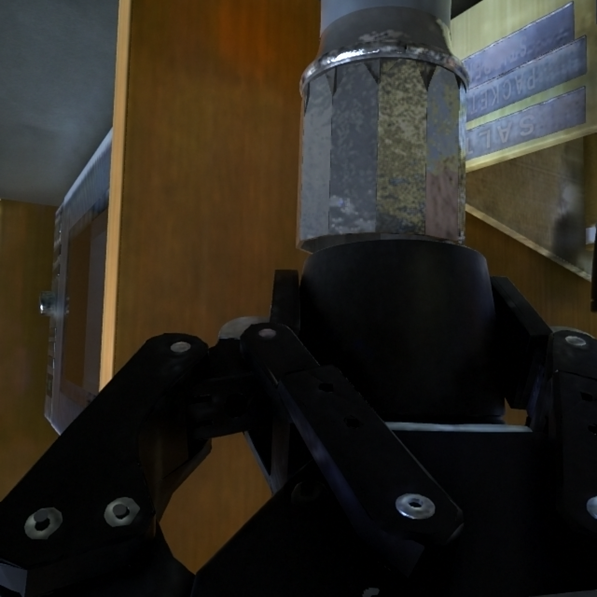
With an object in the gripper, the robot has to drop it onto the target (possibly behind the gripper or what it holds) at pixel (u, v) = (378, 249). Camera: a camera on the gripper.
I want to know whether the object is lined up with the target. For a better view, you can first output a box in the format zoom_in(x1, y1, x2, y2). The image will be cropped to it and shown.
zoom_in(210, 220, 540, 550)
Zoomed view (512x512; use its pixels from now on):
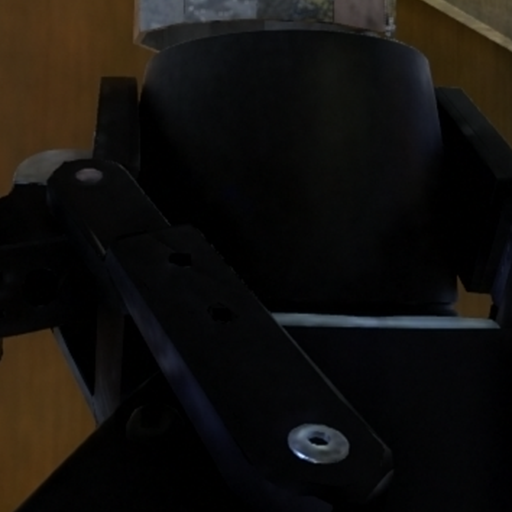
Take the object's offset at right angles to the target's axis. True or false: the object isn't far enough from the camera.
True
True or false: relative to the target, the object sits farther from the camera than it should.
False
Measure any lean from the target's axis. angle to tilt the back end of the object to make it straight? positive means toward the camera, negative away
-5°
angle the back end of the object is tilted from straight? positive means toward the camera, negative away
+5°
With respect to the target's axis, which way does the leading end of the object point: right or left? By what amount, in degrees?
left, 1°
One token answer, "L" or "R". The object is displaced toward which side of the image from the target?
R
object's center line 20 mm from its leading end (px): (283, 173)
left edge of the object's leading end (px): (146, 67)
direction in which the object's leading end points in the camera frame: [0.02, -0.98, 0.17]
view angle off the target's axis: 80°
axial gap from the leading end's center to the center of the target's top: 5 mm
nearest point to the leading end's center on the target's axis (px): (260, 71)
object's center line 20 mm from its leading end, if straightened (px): (282, 174)
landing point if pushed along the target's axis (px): (283, 38)
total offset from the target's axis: 9 mm
